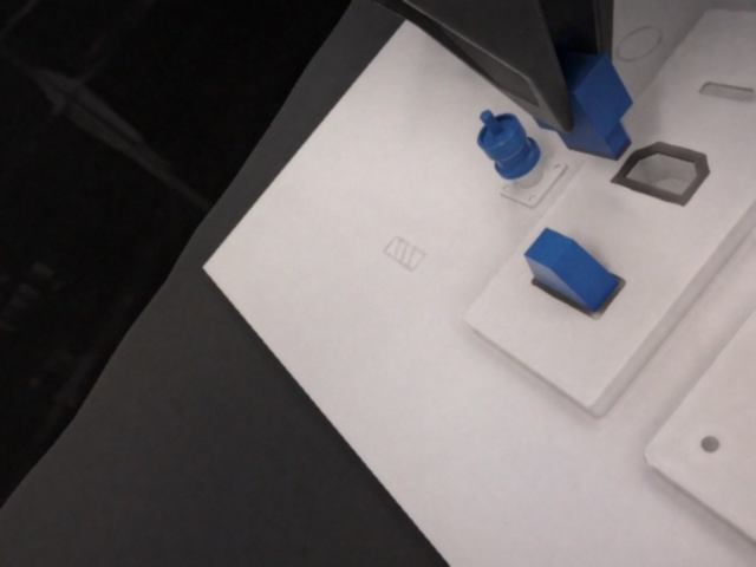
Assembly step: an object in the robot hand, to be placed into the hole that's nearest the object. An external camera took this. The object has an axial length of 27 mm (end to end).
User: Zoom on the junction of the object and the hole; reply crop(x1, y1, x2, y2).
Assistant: crop(546, 100, 756, 310)
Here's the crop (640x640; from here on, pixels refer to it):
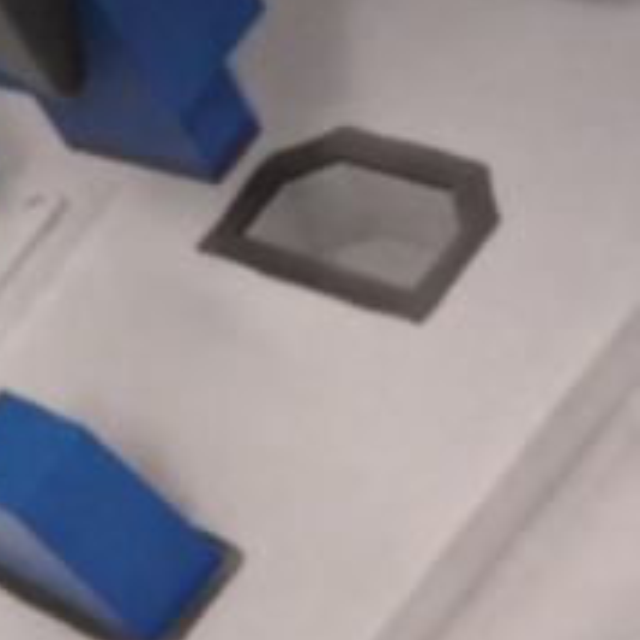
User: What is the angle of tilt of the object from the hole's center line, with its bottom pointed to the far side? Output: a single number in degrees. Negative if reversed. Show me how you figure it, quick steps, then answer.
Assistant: If it were straight, the object would be seen about 48° from end-on
It's seen about 50° from end-on
Its back end leans 50 - 48 = 2° to the far side, so its bottom points to the near side
Answer: -2
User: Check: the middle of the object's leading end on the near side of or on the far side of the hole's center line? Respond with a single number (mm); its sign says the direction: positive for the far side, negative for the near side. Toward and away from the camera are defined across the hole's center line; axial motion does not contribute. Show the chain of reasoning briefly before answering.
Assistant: Bottom at (168, 131), hole at (356, 215)
Gap along the axis ≈ 16.5 mm
Pushed straight in, it lands at (239, 250)
Its miss has a component of 25.4 px to the far side
Scale that way ≈ 8.31 px/mm
Offset = 25.4 / 8.31 = 3.1 mm
Answer: 3.1
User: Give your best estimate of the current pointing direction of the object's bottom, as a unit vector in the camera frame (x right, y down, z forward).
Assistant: [0.60, 0.52, 0.60]
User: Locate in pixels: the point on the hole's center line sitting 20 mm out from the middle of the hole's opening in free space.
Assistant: (275, 61)
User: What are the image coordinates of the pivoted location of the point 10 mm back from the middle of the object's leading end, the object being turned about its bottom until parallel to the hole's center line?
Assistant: (121, 52)
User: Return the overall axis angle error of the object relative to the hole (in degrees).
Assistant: 2
